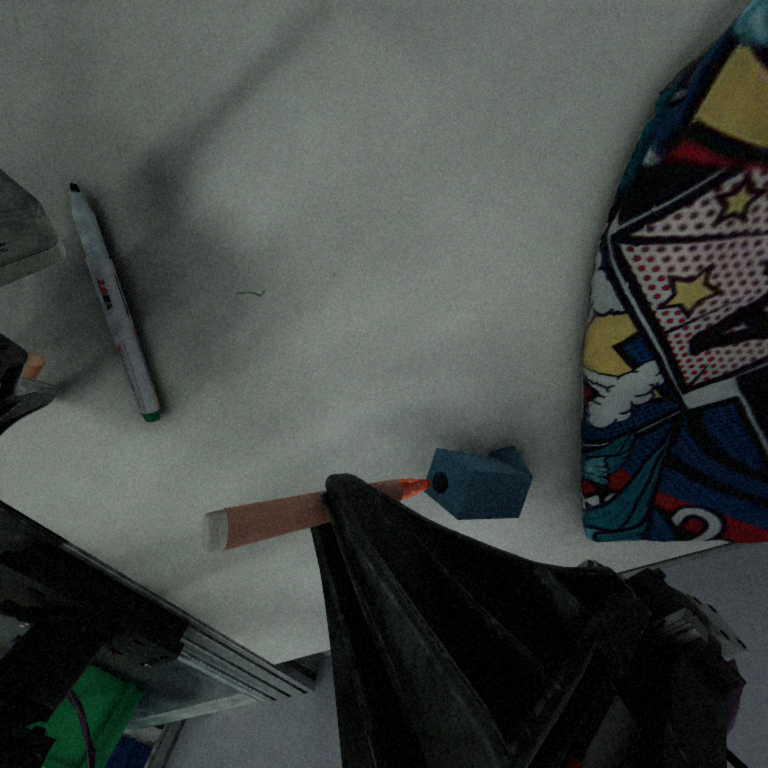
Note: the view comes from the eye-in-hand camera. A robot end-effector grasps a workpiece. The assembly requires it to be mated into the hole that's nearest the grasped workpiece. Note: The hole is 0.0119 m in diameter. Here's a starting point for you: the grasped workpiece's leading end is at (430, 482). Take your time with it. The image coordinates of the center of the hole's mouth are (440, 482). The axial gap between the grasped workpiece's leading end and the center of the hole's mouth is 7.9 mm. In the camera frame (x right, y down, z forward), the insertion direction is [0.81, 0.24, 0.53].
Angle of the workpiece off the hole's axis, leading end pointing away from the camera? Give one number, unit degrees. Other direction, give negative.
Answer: 6
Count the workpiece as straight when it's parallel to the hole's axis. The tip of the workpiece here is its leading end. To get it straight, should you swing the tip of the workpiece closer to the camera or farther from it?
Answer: closer
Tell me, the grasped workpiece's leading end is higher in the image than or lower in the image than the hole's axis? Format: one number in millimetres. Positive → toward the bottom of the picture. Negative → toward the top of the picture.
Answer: 0
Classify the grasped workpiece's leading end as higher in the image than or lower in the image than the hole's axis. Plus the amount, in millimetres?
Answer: 0 mm
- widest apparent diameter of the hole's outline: 22 px
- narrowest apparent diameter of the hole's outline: 16 px
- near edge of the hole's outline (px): (448, 483)
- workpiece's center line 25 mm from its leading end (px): (397, 489)
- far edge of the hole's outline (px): (432, 482)
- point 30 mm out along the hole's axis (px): (398, 479)
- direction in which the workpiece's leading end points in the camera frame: [0.74, 0.10, 0.66]
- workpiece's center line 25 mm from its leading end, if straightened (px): (394, 480)
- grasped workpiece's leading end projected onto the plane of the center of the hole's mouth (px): (440, 483)
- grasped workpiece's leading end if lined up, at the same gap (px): (429, 482)
